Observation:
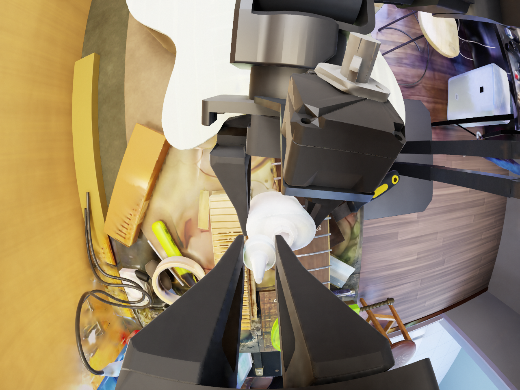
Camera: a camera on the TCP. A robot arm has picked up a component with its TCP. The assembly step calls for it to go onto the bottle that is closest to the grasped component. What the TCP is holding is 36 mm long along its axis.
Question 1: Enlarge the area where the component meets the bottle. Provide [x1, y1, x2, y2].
[220, 190, 330, 300]
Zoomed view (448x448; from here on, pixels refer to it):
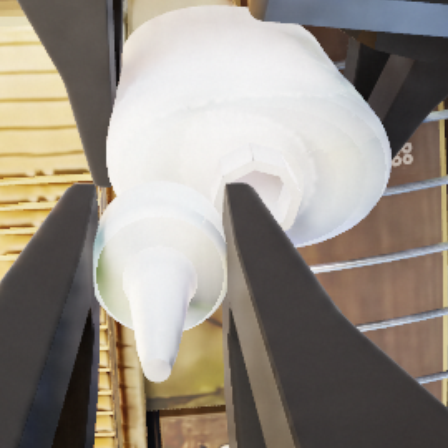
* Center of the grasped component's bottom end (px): (160, 243)
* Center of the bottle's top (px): (257, 201)
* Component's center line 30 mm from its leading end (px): (157, 345)
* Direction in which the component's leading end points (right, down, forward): [0.01, -0.09, 1.00]
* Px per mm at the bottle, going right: 7.2
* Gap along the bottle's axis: 12.7 mm
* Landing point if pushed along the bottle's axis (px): (161, 206)
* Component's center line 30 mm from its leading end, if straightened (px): (159, 368)
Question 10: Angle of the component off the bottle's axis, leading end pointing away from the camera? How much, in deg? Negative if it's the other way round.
4.9
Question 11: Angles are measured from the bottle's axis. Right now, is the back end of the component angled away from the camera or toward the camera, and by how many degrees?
Toward the camera, 4.9 degrees
